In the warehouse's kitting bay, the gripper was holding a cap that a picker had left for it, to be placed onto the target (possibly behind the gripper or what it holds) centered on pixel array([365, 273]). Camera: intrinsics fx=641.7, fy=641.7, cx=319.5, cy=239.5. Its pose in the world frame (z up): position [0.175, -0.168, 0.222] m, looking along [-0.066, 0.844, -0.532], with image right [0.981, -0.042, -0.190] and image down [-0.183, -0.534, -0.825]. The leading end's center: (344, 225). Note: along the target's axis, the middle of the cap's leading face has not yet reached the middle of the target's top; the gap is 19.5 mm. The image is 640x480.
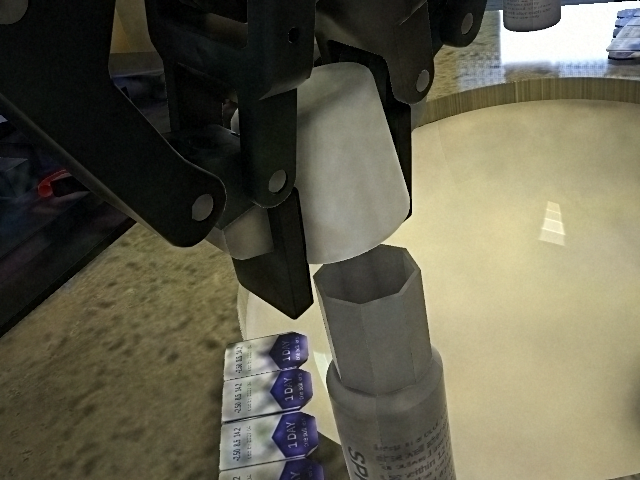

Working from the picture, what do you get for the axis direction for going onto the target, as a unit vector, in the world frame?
[0.00, 0.00, -1.00]
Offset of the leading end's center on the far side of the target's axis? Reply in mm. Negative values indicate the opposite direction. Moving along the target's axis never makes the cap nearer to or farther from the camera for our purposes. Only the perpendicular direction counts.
-5.3
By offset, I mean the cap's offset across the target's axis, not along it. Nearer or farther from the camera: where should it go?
farther
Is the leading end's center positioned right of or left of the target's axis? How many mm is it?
Left, 3.0 mm
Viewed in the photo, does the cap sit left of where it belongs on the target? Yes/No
Yes
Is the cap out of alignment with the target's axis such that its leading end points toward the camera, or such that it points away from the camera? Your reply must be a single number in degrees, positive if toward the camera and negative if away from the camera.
2
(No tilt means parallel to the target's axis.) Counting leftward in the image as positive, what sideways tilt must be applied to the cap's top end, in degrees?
-8°
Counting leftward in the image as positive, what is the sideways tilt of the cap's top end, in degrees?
8°
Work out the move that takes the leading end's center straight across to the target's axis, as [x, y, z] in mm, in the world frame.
[2.9, 5.3, 0.0]
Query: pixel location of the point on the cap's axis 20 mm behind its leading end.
(319, 156)
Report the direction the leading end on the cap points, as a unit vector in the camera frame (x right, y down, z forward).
[0.32, 0.81, 0.49]
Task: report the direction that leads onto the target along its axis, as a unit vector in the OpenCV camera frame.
[0.19, 0.83, 0.53]
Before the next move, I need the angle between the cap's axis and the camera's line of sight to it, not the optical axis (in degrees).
61°
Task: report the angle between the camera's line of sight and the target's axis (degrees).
54°
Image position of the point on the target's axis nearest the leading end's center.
(354, 213)
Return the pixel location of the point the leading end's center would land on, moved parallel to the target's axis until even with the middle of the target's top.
(356, 286)
